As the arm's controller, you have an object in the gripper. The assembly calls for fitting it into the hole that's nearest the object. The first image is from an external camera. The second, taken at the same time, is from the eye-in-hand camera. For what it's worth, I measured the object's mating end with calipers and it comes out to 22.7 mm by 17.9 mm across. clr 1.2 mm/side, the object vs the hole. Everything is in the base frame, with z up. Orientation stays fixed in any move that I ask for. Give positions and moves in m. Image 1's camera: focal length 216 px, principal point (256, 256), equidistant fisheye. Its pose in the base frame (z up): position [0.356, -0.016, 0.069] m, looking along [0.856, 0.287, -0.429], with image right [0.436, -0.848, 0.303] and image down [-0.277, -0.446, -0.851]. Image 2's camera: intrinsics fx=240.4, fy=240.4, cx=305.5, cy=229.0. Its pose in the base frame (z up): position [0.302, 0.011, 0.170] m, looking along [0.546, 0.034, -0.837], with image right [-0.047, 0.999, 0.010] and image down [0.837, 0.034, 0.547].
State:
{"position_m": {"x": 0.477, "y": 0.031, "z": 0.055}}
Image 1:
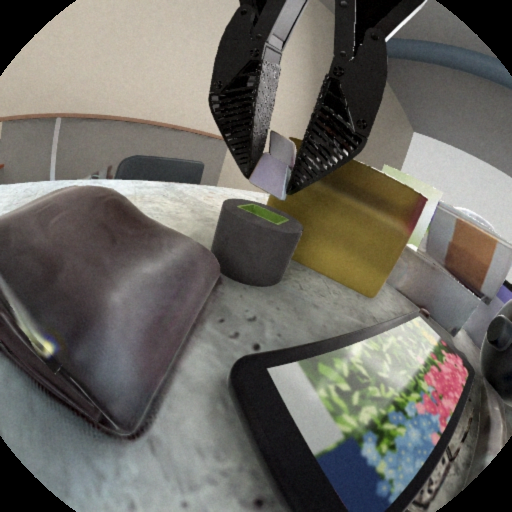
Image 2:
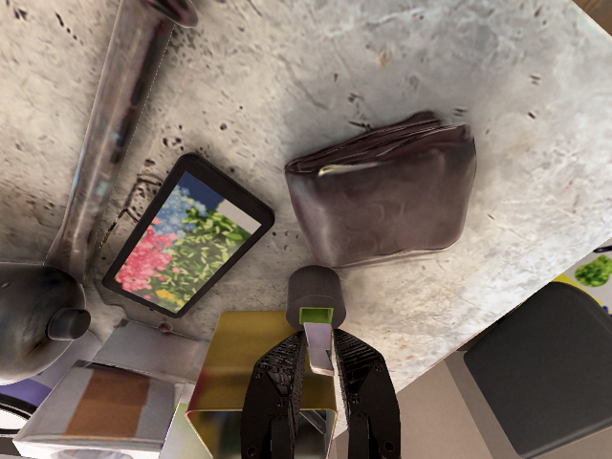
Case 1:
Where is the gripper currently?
{"x": 0.477, "y": 0.031, "z": 0.055}
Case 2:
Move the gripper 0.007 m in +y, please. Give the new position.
{"x": 0.477, "y": 0.038, "z": 0.055}
